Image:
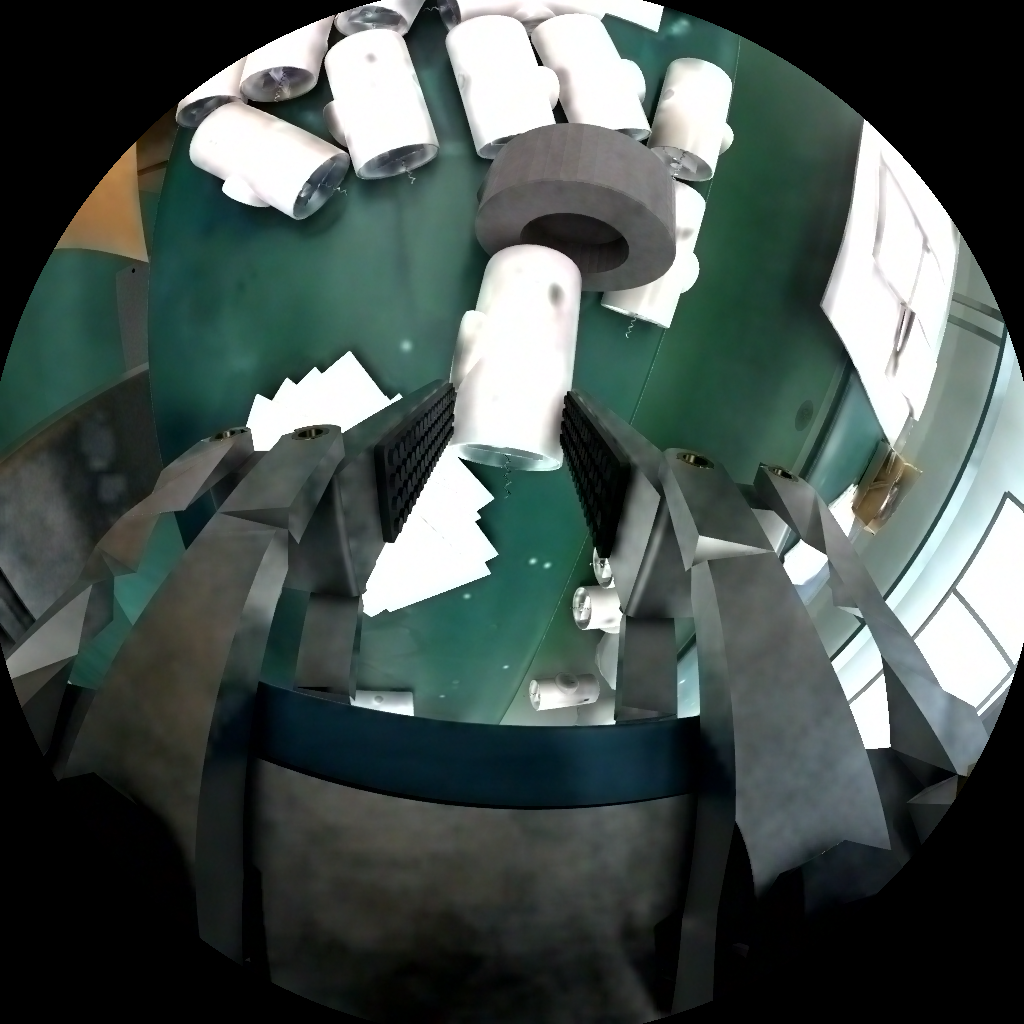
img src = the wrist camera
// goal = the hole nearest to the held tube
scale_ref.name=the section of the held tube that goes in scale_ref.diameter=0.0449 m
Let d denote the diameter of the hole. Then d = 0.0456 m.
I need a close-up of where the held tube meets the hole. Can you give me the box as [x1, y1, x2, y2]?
[330, 60, 820, 550]
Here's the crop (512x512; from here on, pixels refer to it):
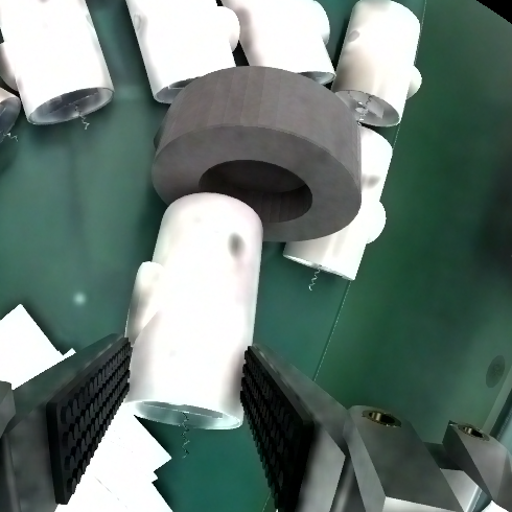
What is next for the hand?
Swing the held tube's back end 10 degrees away from the viewer, pivoting on its leading end. Shift the held tube 15.3 mm to the right and 22.9 mm toward the viewer. Then slide it straight in.
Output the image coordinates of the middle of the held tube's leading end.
(213, 222)
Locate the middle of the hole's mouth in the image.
(255, 194)
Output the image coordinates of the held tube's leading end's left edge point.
(165, 217)
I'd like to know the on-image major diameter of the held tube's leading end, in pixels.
97 px
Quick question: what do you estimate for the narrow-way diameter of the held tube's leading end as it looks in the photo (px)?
58 px
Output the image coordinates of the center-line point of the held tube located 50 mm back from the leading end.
(198, 316)
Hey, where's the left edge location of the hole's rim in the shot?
(198, 185)
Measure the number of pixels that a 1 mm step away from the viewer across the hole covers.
1.3
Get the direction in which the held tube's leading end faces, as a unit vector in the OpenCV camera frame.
[0.15, -0.99, 0.05]
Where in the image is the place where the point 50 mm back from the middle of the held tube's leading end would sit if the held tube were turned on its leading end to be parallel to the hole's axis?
(195, 323)
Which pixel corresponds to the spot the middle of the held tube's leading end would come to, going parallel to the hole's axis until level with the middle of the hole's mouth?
(214, 215)
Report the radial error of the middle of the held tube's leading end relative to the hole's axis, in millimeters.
27.6 mm
